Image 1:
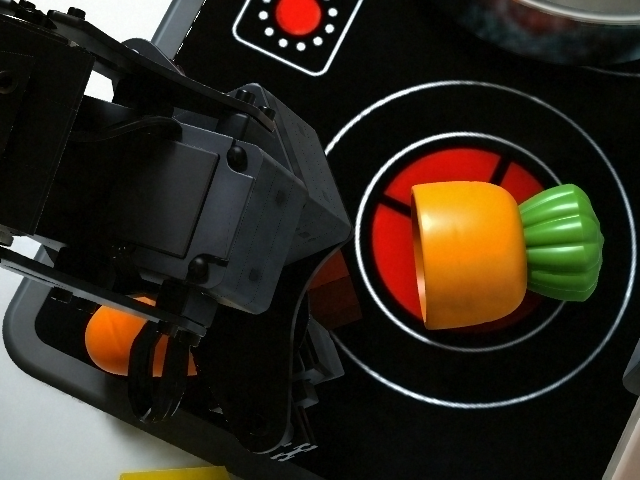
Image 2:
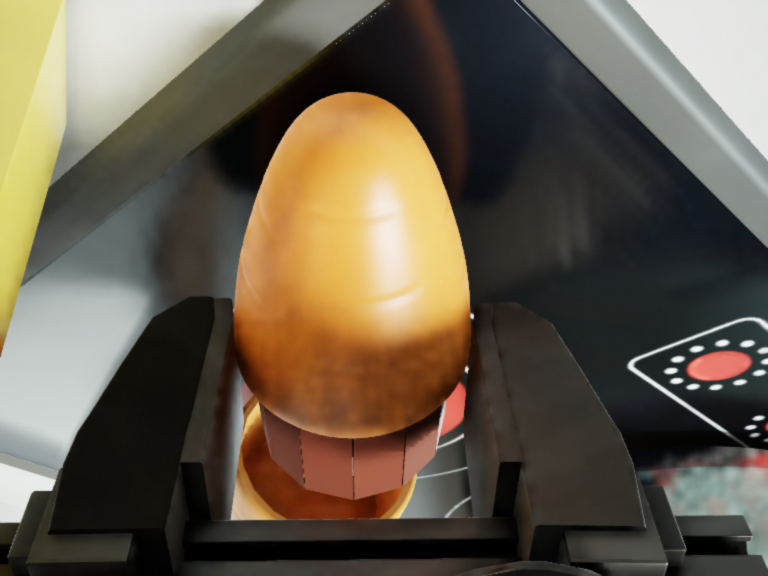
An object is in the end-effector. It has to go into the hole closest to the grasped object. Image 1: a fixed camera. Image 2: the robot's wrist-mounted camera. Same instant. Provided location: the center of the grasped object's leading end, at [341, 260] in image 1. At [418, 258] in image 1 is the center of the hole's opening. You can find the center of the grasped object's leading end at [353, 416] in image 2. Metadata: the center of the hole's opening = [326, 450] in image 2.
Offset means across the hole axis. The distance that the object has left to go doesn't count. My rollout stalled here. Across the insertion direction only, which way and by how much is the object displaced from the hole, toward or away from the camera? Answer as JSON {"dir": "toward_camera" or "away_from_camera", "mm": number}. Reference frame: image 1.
{"dir": "toward_camera", "mm": 3.7}
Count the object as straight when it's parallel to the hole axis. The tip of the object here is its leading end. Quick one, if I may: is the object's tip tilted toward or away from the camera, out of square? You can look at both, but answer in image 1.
Away
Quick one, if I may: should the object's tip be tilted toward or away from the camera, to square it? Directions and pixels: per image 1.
Toward
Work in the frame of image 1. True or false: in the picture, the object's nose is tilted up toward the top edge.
True
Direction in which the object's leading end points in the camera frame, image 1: [0.94, -0.33, 0.06]
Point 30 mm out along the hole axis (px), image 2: [365, 366]
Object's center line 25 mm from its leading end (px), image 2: [353, 331]
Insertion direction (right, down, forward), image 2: [-0.27, 0.61, 0.74]
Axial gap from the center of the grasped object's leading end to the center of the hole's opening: 20.0 mm
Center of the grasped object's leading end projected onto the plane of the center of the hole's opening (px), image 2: [328, 469]
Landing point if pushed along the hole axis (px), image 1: [419, 252]
